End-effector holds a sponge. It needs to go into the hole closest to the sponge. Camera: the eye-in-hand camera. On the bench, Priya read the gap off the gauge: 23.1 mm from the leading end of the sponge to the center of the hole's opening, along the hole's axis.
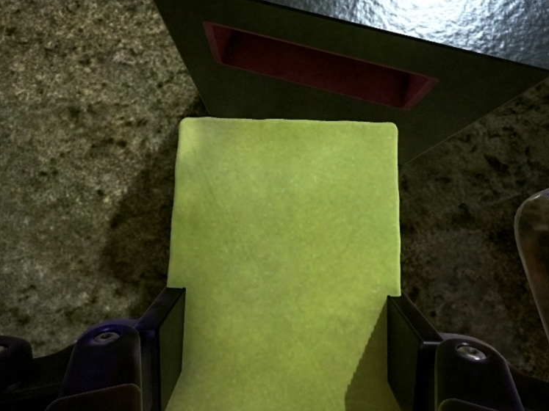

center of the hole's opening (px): (314, 69)
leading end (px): (287, 129)
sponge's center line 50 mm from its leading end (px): (282, 279)
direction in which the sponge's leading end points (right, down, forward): [0.04, -0.99, 0.15]
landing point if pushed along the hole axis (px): (304, 67)
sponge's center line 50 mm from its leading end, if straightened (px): (247, 273)
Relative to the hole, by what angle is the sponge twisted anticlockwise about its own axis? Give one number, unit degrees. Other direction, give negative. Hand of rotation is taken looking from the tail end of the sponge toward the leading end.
+1
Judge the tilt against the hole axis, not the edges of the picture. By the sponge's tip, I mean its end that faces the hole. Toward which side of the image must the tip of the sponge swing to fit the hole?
Right
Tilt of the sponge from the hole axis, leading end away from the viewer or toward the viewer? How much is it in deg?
away, 2 degrees
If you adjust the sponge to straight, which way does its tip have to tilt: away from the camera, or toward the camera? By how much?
Toward the camera, 2 degrees
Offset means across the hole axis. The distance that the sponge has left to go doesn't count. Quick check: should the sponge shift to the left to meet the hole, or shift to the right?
It should shift to the right.
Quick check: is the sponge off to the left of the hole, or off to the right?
It's off to the left.
